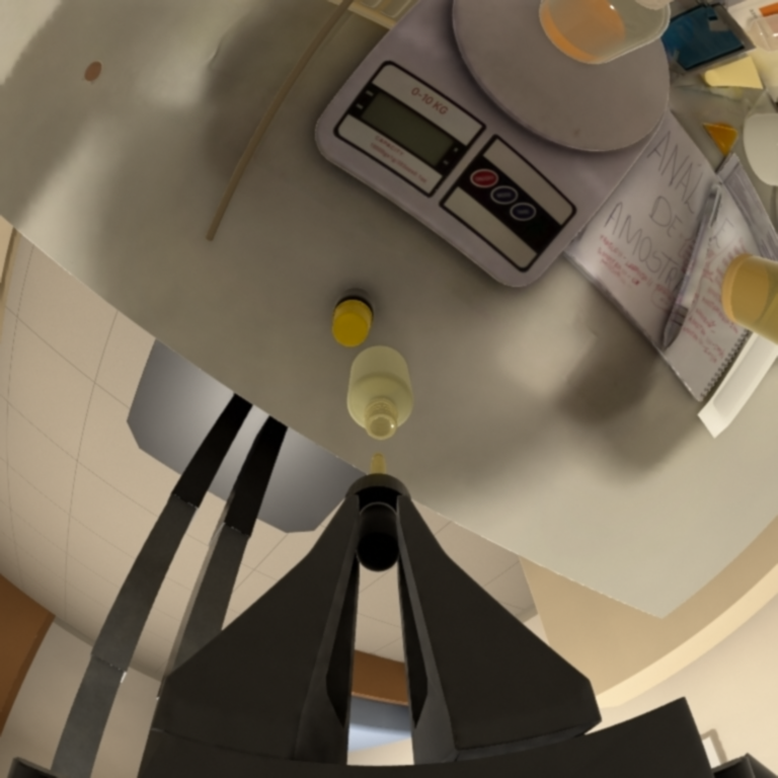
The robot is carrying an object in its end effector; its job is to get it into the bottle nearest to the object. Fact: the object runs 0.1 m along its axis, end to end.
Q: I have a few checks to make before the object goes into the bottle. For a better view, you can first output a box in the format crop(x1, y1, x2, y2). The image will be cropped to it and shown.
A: crop(340, 400, 460, 520)
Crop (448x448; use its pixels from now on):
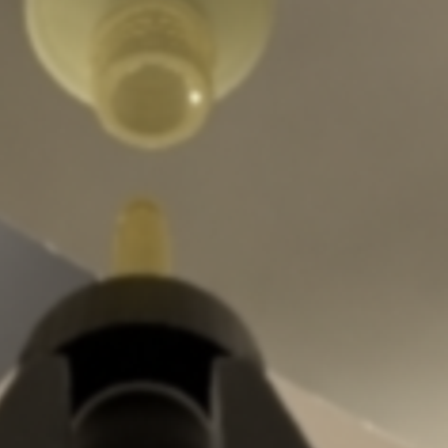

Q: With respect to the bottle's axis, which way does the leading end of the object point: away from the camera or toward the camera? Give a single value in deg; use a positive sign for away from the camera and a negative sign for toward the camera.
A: +21

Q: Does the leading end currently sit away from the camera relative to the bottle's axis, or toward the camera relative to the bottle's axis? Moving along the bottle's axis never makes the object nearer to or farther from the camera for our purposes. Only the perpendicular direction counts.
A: away

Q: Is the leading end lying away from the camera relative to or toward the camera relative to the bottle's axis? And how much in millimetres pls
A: away, 5.6 mm
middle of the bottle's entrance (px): (152, 100)
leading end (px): (142, 213)
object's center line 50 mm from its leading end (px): (141, 346)
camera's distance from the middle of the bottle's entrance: 20.5 cm
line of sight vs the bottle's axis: 32°
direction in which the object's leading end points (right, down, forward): [-0.03, -0.10, 1.00]
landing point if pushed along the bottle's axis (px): (141, 133)
